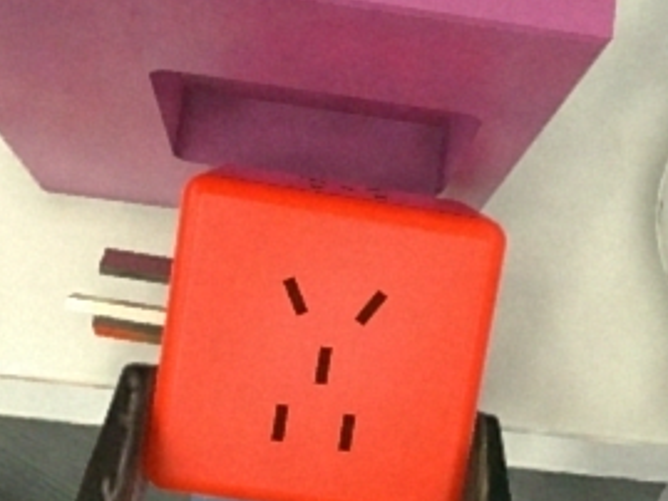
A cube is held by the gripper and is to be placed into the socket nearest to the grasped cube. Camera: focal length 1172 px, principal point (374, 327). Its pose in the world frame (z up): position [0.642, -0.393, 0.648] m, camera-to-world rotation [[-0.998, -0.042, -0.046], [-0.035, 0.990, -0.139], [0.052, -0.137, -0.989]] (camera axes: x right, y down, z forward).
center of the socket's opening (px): (312, 141)
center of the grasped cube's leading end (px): (347, 187)
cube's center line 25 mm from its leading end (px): (328, 306)
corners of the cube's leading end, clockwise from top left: (190, 170), (219, 160), (469, 201), (506, 221)
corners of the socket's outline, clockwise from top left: (146, 66), (487, 116), (440, 198), (174, 160)
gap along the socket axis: 8.6 mm
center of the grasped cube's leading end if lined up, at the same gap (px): (307, 181)
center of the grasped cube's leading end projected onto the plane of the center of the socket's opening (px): (352, 147)

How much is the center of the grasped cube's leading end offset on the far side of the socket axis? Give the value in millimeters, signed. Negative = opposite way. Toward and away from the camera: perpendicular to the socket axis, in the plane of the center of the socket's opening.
0.7

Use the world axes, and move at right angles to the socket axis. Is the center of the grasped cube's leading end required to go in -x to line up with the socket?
no

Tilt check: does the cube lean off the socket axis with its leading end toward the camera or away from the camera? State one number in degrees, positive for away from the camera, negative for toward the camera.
-18

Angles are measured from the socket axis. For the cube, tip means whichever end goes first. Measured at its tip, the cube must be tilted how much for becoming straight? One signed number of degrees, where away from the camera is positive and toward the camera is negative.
+18°

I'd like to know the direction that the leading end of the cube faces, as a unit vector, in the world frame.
[-0.11, -0.95, 0.30]

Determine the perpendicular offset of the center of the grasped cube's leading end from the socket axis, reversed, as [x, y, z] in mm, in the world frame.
[8.2, -0.7, 0.9]
